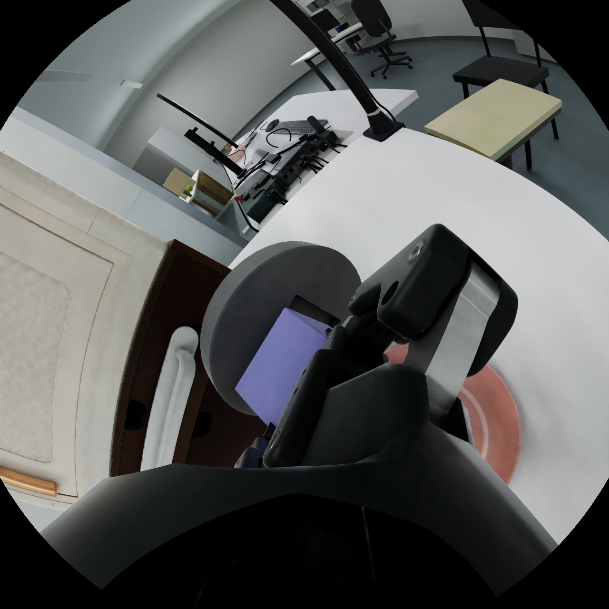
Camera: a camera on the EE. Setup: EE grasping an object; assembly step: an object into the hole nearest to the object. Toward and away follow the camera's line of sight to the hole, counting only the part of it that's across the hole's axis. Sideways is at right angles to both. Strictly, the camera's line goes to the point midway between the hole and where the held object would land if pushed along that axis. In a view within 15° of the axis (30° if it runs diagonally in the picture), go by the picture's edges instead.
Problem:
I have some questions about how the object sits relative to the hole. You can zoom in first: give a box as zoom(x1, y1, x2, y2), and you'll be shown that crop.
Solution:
zoom(90, 190, 360, 460)
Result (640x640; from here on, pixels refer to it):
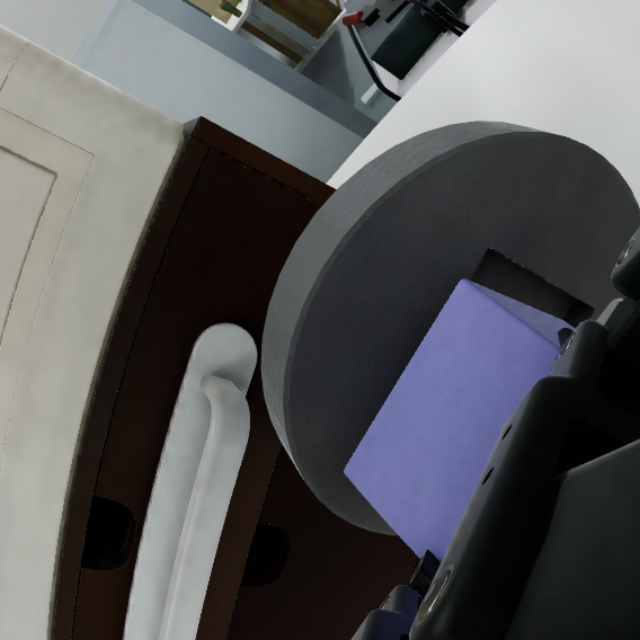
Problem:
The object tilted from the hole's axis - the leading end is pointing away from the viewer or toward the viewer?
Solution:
toward
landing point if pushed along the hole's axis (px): (435, 364)
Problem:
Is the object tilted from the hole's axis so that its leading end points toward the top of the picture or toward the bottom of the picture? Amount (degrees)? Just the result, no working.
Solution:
up, 1°
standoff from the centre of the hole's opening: 15.1 mm
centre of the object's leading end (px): (463, 388)
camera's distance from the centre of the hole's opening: 19.0 cm
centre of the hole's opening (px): (504, 360)
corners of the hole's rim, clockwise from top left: (488, 246), (595, 308), (515, 447), (392, 421)
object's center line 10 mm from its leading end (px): (487, 409)
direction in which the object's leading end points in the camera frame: [-0.70, -0.48, 0.52]
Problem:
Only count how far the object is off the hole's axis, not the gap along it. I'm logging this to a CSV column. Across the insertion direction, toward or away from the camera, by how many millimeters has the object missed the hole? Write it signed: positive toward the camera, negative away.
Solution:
24.0
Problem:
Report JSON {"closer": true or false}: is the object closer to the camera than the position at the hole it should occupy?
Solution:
{"closer": true}
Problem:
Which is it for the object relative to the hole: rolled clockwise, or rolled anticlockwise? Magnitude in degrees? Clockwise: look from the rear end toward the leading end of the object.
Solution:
anticlockwise, 1°
